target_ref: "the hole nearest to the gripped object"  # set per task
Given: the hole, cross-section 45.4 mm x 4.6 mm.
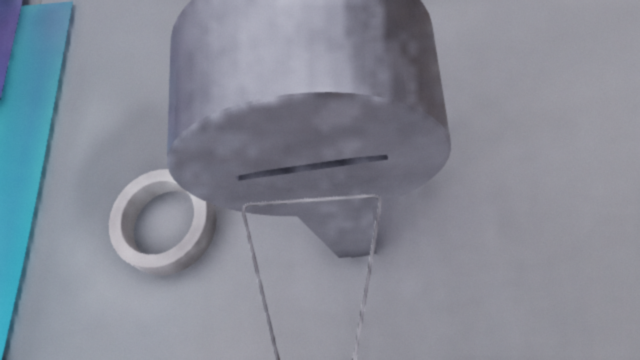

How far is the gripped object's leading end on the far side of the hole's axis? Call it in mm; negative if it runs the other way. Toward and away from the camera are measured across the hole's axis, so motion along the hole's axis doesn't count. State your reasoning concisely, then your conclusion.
Leading end at (311, 198), hole at (310, 167)
Gap along the axis ≈ 5.7 mm
Pushed straight in, it lands at (310, 180)
Its miss has a component of 13.4 px further from the camera
Scale that way ≈ 1.38 px/mm
Offset = 13.4 / 1.38 = 9.7 mm
Answer: 9.7
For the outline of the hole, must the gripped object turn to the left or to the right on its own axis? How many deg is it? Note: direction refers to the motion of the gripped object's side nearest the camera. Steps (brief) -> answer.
Across its leading end, its midline runs from (243, 202) to (379, 193)
Matched to the hole, that would run from (245, 206) to (379, 189)
So it's rolled about 8° to the right
Answer: Left, 8°
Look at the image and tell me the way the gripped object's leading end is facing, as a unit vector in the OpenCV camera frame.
[-0.05, -0.91, 0.41]
